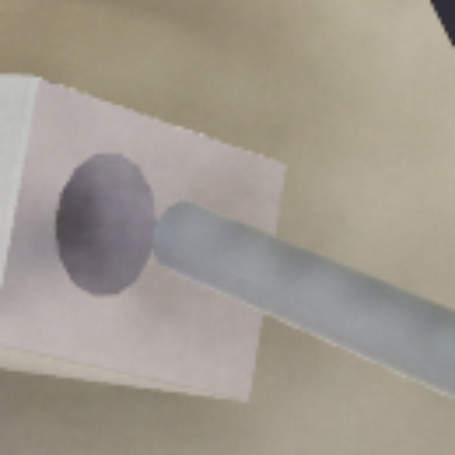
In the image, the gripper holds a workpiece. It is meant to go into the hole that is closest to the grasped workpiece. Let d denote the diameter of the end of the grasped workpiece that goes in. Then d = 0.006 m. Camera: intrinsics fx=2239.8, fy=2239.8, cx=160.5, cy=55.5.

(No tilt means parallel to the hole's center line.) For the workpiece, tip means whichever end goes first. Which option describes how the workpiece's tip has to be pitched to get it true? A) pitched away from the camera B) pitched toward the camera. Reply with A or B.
B
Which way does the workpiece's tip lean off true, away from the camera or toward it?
Away
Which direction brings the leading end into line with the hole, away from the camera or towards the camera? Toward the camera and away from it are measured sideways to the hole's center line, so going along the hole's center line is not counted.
towards
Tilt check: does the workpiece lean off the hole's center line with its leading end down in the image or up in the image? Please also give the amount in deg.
up, 13°
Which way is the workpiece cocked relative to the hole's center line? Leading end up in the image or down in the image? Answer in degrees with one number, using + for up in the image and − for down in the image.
13
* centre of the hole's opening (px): (107, 224)
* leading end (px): (170, 231)
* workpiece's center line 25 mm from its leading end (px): (386, 324)
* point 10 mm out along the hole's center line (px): (199, 230)
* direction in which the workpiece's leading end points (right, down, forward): [-0.64, -0.22, 0.74]
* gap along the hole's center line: 2.3 mm
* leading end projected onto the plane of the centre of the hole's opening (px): (149, 229)
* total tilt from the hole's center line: 15°
